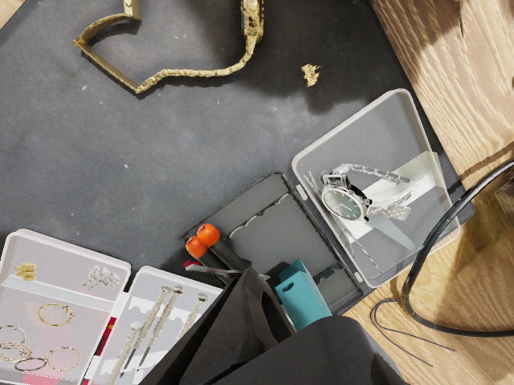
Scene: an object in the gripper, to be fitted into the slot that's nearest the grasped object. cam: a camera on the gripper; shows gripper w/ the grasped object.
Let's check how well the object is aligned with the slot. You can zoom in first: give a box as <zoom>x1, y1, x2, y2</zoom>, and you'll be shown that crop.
<zoom>230, 220, 330, 320</zoom>
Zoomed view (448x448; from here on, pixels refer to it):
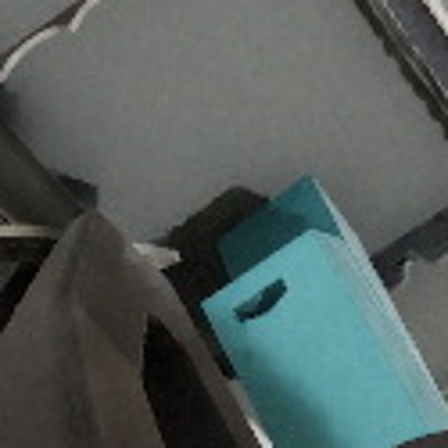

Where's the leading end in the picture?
(158, 266)

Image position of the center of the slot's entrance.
(261, 303)

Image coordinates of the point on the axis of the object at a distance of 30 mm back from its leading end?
(35, 246)

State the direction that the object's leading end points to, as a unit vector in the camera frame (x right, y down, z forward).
[0.46, 0.34, 0.82]

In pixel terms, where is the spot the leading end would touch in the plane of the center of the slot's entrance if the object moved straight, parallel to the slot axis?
(207, 275)

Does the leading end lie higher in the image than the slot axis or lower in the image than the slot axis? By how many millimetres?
higher, 2.3 mm

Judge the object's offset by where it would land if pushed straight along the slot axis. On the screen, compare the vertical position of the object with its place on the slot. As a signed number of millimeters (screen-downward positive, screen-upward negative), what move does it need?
+2.3 mm

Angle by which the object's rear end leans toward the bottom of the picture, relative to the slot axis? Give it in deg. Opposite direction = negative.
1

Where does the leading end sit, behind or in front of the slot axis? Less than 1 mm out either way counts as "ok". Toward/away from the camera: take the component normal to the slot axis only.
behind

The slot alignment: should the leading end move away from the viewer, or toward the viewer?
toward

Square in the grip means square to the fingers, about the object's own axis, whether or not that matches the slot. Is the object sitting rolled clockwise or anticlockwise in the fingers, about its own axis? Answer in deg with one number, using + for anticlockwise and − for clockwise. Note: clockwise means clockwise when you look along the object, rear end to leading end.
-11

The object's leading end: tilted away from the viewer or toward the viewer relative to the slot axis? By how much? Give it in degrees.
0 deg

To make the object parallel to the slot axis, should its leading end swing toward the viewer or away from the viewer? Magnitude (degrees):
0 deg
